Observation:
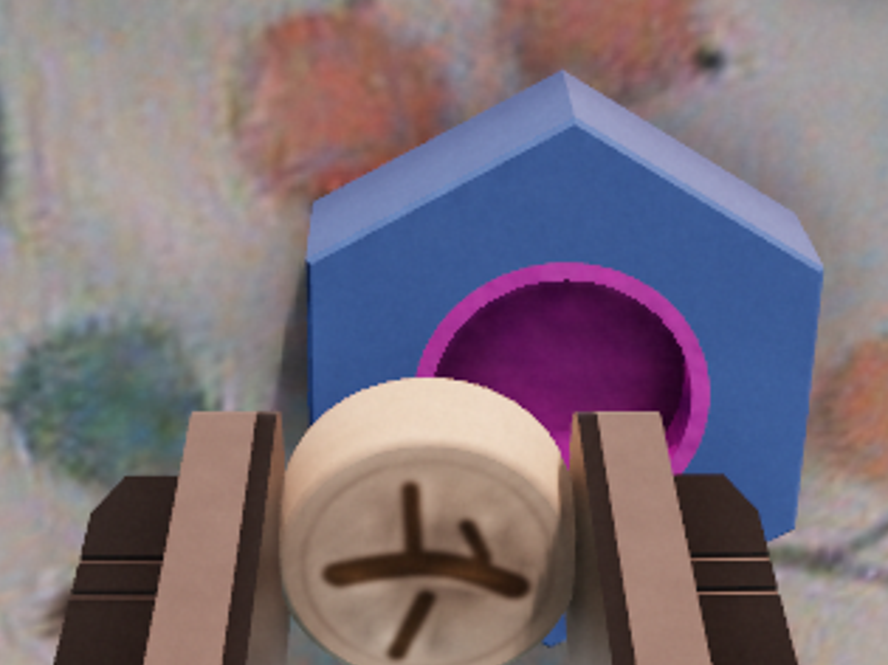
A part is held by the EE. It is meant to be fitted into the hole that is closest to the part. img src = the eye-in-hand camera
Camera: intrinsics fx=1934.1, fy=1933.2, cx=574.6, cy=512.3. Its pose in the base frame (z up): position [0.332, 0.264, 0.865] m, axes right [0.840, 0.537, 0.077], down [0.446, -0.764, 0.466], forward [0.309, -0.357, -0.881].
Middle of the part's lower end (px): (427, 501)
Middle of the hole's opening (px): (562, 403)
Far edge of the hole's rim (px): (571, 517)
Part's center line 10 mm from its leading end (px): (428, 567)
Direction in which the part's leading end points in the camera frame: [-0.07, -0.54, 0.84]
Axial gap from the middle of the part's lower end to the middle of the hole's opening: 31.5 mm
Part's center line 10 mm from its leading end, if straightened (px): (429, 559)
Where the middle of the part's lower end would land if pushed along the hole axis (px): (424, 354)
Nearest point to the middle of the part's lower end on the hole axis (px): (588, 554)
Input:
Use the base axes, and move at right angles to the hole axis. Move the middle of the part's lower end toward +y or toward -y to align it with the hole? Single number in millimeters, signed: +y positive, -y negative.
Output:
2.5
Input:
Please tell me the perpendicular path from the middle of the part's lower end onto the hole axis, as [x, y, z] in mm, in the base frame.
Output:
[14.5, 2.5, 0.0]
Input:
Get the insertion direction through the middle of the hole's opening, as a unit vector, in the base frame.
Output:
[0.00, 0.00, -1.00]
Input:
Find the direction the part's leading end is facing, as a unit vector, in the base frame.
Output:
[-0.03, 0.07, -1.00]
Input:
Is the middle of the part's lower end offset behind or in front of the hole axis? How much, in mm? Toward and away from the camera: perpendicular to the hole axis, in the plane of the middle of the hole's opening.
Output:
In front, 6.7 mm
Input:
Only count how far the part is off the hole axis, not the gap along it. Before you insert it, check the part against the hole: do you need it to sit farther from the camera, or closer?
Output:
Farther
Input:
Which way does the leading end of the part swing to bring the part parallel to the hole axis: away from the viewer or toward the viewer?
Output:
Away
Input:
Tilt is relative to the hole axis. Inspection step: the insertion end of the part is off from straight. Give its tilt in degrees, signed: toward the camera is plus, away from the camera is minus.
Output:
5°
